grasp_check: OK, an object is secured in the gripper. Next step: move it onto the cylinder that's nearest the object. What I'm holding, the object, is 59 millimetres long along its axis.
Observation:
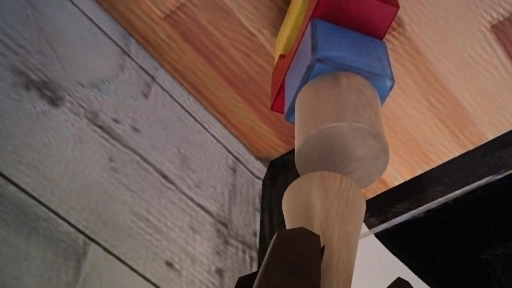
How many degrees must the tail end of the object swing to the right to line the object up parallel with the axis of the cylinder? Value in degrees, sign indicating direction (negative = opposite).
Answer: 1

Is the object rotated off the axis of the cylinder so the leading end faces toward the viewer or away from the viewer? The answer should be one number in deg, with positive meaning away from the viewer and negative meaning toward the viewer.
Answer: 8

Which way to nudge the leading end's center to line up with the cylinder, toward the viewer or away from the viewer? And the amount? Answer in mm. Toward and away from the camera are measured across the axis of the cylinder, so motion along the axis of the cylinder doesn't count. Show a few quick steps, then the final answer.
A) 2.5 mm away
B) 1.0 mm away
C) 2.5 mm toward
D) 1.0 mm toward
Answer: Leading end at (323, 204), cylinder at (342, 160)
Gap along the axis ≈ 16.1 mm
Pushed straight on, it lands at (321, 168)
Its miss has a component of 6.1 px away from the viewer
Scale that way ≈ 2.4 px/mm
Offset = 6.1 / 2.4 = 2.5 mm
Answer: C
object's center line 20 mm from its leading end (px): (323, 250)
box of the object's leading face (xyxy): [282, 170, 365, 236]
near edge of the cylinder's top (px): (339, 123)
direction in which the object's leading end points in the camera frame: [0.09, -0.53, 0.85]
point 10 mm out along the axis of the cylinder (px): (344, 182)
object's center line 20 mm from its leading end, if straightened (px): (326, 257)
